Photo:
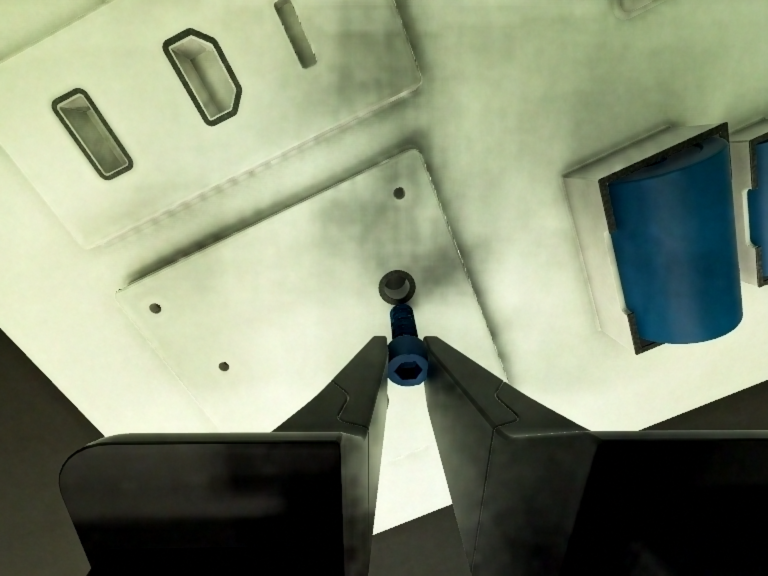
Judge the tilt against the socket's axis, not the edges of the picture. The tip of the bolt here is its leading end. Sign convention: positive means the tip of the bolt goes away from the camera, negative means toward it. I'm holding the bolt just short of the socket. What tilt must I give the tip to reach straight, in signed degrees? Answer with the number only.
9

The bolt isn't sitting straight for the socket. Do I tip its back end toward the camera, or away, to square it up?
Toward

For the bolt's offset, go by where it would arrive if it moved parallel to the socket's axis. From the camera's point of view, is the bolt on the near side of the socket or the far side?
The far side.

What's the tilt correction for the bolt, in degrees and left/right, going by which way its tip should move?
6° left

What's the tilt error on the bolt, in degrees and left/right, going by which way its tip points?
6° right

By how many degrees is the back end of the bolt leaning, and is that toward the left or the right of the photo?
6°, toward the left.
